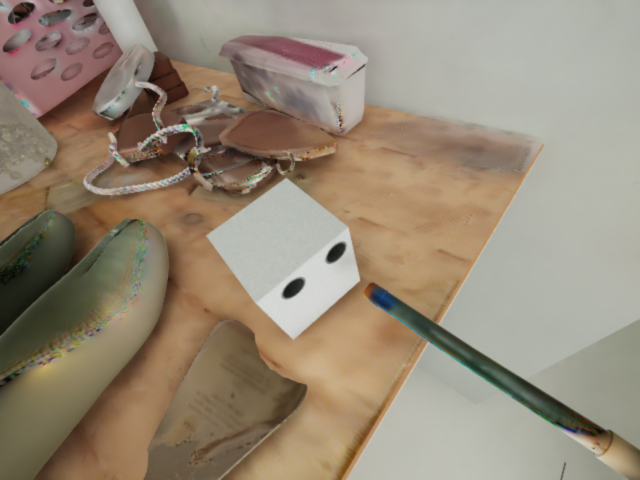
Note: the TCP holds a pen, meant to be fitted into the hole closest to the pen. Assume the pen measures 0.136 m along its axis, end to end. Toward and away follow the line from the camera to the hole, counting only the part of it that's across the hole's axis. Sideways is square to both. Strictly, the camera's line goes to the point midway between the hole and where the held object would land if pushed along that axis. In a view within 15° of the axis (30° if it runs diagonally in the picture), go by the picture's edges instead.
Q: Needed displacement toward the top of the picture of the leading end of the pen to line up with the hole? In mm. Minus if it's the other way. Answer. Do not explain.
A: 2.5

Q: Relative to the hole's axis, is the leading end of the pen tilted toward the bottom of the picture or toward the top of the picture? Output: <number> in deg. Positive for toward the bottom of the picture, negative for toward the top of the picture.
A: 8

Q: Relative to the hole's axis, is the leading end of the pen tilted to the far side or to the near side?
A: near side

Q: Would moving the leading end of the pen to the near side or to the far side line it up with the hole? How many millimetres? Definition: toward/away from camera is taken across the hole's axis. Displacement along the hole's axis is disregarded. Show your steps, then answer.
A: Leading end at (367, 287), hole at (336, 252)
Gap along the axis ≈ 21.4 mm
Pushed straight in, it lands at (337, 260)
Its miss has a component of 6.3 px to the far side
Scale that way ≈ 0.96 px/mm
Offset = 6.3 / 0.96 = 6.6 mm
Answer: 6.6 mm to the near side
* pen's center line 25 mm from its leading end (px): (414, 319)
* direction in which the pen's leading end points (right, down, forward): [-0.73, -0.46, 0.50]
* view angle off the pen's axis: 72°
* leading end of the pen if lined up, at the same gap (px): (366, 280)
